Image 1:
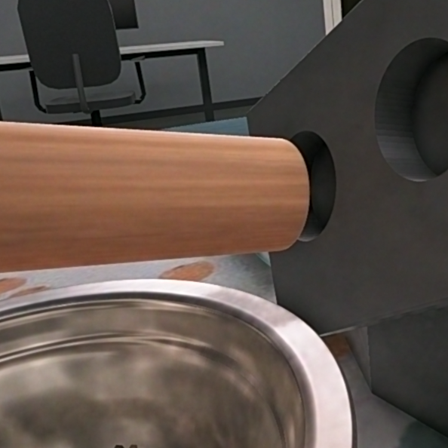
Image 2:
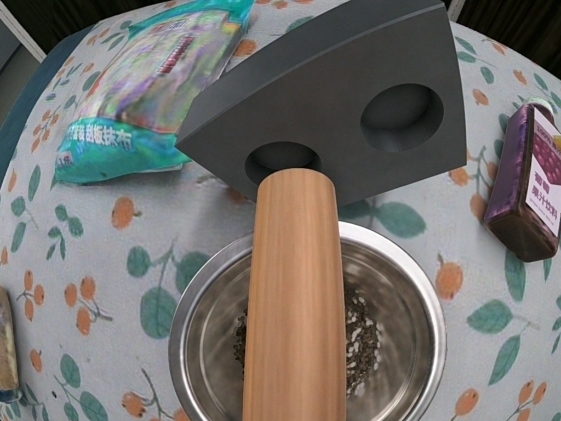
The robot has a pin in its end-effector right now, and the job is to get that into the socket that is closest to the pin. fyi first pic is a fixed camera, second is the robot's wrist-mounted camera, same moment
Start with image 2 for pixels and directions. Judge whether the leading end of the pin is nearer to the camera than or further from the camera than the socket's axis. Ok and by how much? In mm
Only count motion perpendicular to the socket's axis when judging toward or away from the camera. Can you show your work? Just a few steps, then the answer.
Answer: Image 2: leading end at (296, 191), socket at (283, 169)
Image 1: leading end at (281, 194), socket at (304, 185)
Let g be the gap along the axis, d the offset away from image 2's camera, and s the offset to the right in image 2
s ≈ 4.4 mm
In image 2 it looks 7.4 mm out along the axis: 0.77 g + 0.64 d - 0.02 s = 7.4
In image 1 it looks 2.1 mm across the axis (down is positive): 0.97 d + 0.23 s = 2.1
Solving: g = 8.8 mm, d = 1.1 mm
=> further, 1.1 mm
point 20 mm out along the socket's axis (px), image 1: (231, 186)
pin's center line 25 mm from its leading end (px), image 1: (178, 196)
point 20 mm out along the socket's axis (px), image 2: (283, 218)
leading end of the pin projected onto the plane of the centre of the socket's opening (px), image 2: (295, 171)
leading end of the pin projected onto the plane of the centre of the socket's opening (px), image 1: (312, 194)
